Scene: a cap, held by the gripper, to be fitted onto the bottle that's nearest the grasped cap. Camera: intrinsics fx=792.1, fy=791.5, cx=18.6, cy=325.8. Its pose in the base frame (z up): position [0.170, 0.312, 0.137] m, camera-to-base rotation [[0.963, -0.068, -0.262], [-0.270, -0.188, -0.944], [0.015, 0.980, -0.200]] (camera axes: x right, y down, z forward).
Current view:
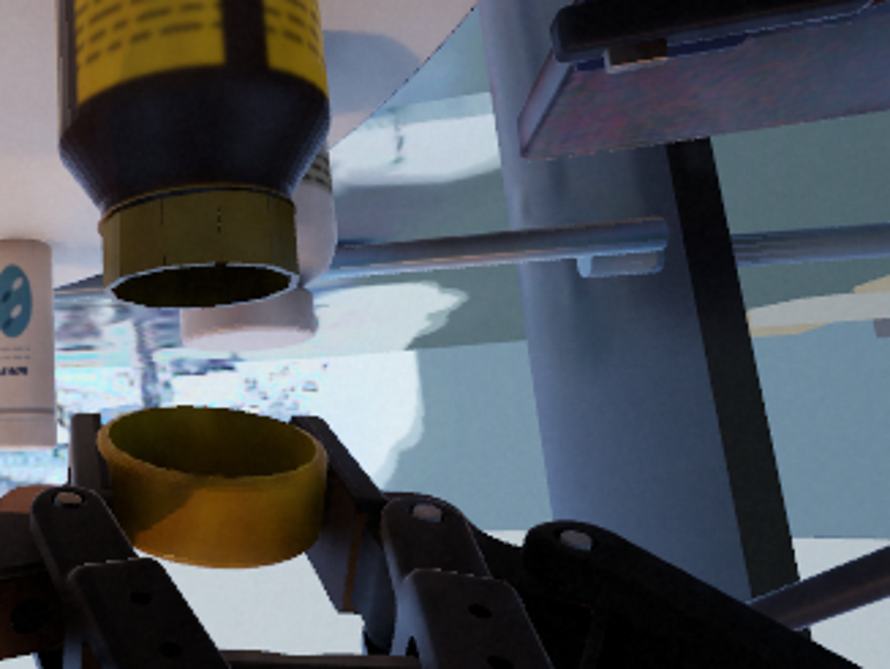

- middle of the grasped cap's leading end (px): (208, 436)
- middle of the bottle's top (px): (199, 289)
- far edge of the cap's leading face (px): (212, 402)
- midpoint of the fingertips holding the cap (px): (189, 452)
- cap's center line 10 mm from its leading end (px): (205, 486)
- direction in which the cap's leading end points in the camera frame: [0.01, -0.98, -0.22]
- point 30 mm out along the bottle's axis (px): (209, 449)
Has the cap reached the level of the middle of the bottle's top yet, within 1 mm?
no
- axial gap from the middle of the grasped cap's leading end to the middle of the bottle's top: 27.3 mm
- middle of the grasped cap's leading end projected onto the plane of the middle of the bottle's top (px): (200, 294)
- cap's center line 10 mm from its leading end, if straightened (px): (212, 490)
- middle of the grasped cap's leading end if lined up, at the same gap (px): (208, 435)
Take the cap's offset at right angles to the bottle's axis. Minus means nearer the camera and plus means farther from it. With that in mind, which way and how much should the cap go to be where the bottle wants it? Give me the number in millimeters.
-3.9 mm
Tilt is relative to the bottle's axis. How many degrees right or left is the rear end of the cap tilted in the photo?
7° left.
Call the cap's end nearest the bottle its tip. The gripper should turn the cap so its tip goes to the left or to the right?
So the tip goes to the left.
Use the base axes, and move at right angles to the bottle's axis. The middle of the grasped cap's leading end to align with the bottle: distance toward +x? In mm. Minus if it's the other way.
0.2
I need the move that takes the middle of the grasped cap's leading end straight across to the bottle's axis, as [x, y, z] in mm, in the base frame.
[0.2, 3.9, 0.0]
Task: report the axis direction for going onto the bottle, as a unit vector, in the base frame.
[0.00, 0.00, -1.00]
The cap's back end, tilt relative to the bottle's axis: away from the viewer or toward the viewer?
away
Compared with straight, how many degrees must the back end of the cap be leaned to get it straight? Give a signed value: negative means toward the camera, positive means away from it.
-23°
